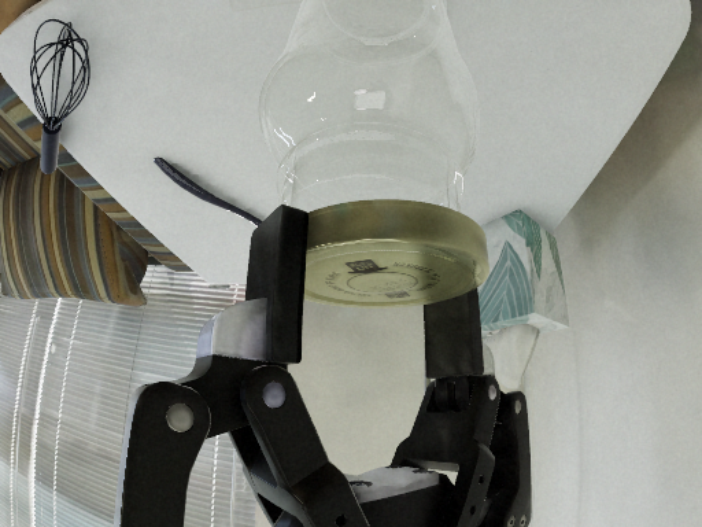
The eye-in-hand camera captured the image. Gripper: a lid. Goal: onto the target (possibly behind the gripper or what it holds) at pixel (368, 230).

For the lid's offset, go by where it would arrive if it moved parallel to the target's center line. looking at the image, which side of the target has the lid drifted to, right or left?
right
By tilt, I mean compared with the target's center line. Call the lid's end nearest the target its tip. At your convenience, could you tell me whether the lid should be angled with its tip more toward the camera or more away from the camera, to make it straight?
Away
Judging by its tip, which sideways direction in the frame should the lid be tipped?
Right
